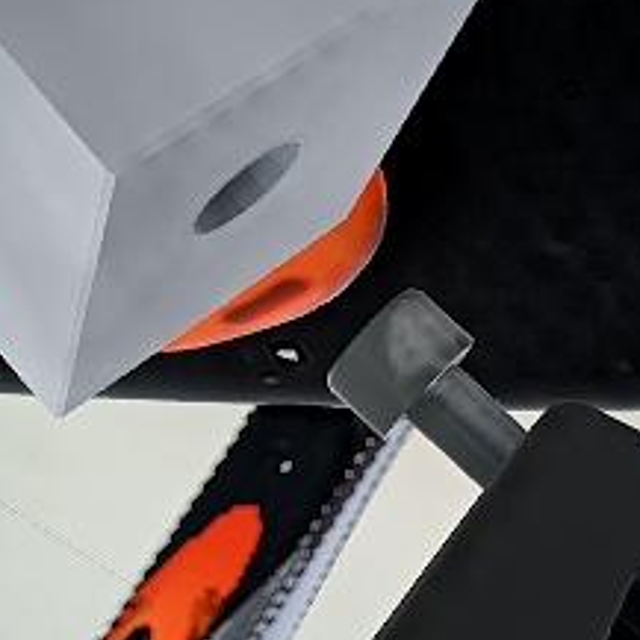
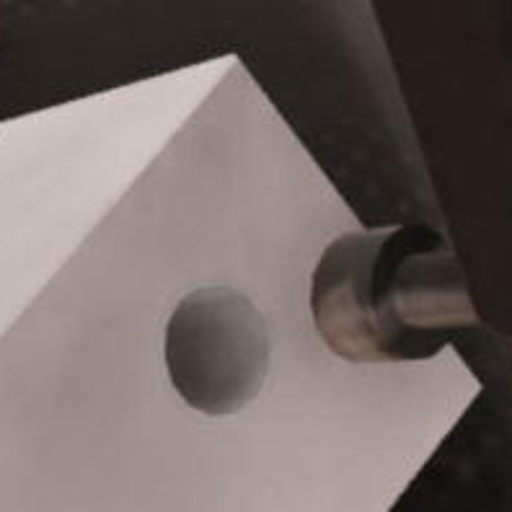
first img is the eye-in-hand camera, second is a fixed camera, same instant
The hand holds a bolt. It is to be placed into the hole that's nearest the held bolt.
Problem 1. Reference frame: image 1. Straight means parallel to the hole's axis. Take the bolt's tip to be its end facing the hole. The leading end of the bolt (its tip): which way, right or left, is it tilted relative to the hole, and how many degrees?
Left, 7°
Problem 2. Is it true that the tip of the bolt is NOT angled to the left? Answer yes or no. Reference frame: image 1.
no
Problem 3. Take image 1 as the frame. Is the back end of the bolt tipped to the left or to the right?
right
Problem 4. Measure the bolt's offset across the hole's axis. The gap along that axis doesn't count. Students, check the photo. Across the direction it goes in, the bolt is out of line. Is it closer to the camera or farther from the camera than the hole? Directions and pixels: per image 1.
Closer
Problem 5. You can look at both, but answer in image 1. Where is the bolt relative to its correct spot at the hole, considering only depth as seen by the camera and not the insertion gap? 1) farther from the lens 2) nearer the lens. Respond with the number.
2
